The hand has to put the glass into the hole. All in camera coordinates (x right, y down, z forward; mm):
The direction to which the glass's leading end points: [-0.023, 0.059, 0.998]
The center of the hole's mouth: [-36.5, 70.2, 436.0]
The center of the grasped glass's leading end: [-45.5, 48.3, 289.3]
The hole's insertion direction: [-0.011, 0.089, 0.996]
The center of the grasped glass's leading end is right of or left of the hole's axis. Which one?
left
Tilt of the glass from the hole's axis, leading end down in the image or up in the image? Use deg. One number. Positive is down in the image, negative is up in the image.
-2
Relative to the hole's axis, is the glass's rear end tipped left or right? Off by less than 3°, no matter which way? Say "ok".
ok
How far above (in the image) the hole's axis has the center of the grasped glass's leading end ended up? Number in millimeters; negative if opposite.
8.7
